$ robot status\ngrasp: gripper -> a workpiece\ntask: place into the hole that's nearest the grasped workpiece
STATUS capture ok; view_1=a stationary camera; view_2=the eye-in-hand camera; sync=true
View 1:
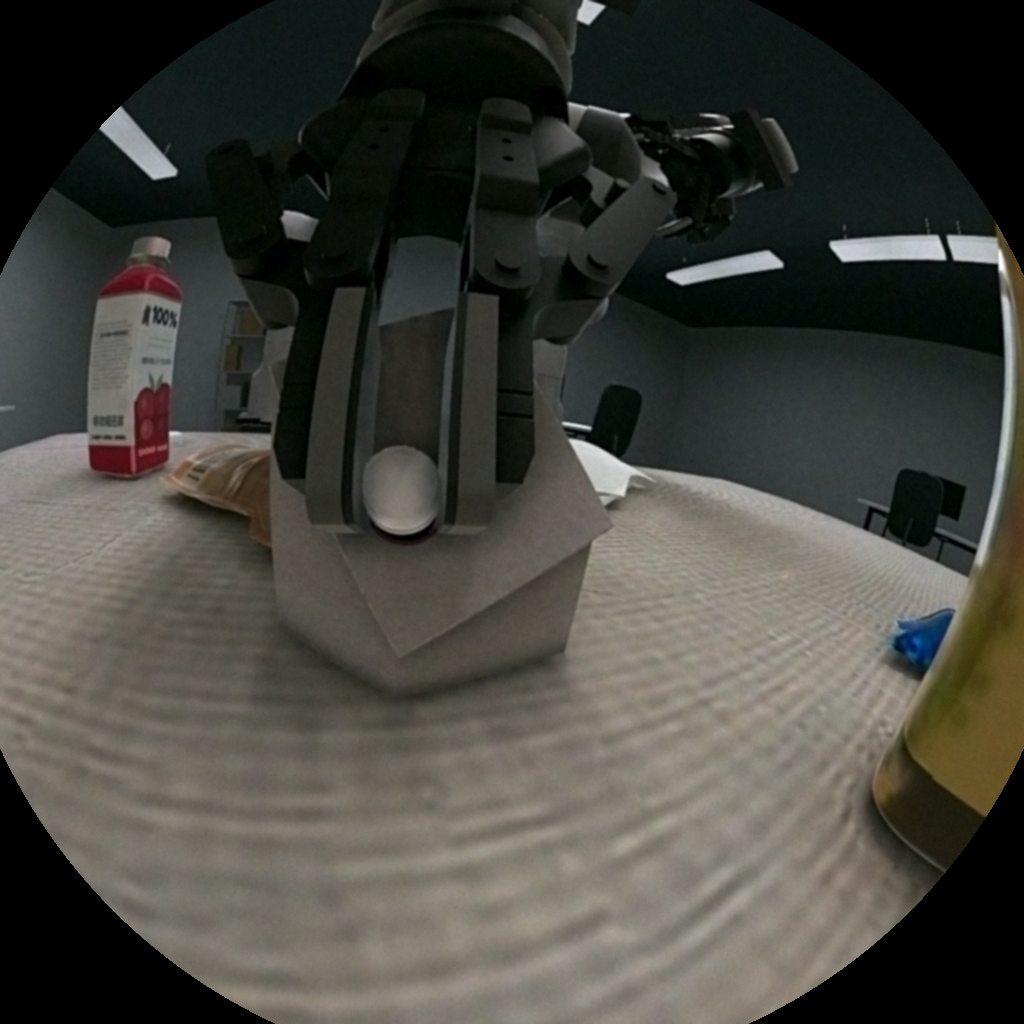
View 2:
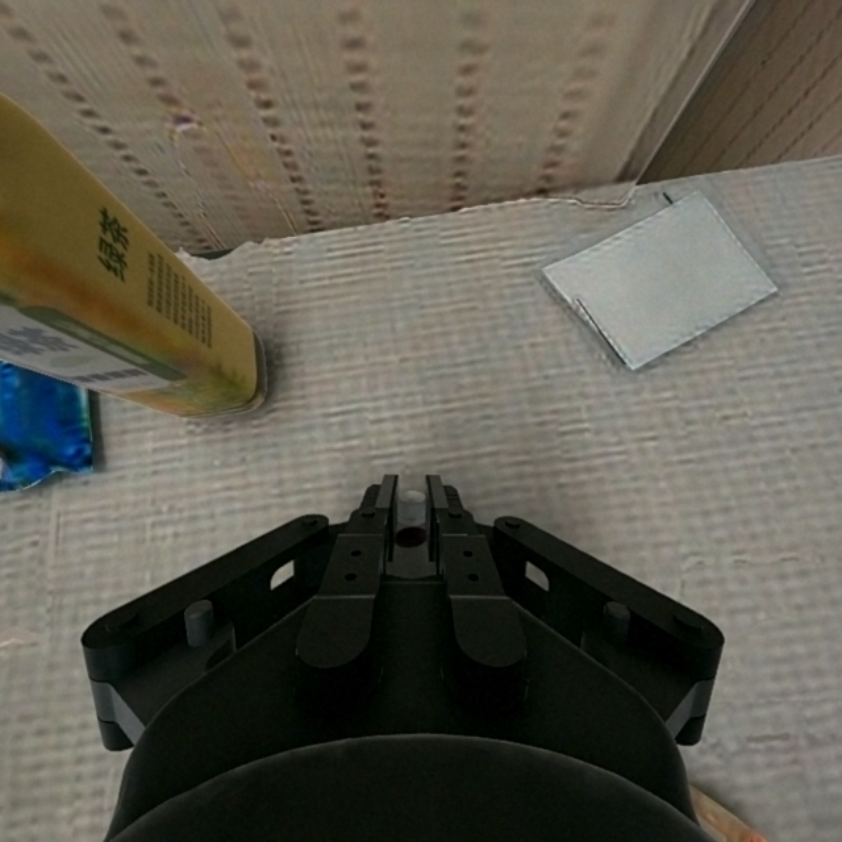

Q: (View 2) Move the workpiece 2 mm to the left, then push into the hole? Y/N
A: No. Swing the workpiece's tail end 7° to the left, pivoting on its leading end. Then make that move, and guide it straight in.
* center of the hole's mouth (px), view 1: (405, 505)
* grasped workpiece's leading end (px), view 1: (402, 496)
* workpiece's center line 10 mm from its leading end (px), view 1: (400, 482)
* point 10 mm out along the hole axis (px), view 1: (411, 493)
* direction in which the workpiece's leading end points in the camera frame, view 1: [-0.24, 0.19, 0.95]
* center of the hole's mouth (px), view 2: (410, 536)
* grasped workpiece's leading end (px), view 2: (411, 517)
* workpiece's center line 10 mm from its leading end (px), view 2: (412, 497)
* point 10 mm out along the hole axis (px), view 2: (408, 517)
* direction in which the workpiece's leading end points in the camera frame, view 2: [-0.03, 0.97, 0.25]
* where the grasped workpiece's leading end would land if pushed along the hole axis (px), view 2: (414, 535)
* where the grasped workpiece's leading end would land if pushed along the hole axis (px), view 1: (397, 507)
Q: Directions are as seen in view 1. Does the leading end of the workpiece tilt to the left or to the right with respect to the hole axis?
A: right
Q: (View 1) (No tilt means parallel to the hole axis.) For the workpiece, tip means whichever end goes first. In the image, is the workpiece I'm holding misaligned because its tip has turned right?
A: Yes
